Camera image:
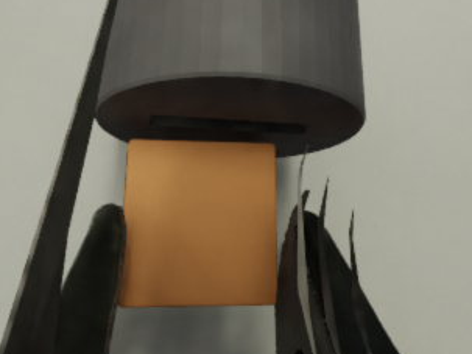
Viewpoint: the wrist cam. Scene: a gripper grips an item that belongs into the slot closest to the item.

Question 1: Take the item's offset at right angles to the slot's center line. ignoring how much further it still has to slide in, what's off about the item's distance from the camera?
it's too far
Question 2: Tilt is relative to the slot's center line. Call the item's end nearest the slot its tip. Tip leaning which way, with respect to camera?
Toward the camera.
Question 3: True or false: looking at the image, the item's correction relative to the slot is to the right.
True
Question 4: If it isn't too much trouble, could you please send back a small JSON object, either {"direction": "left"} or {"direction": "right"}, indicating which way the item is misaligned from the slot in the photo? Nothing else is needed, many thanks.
{"direction": "left"}
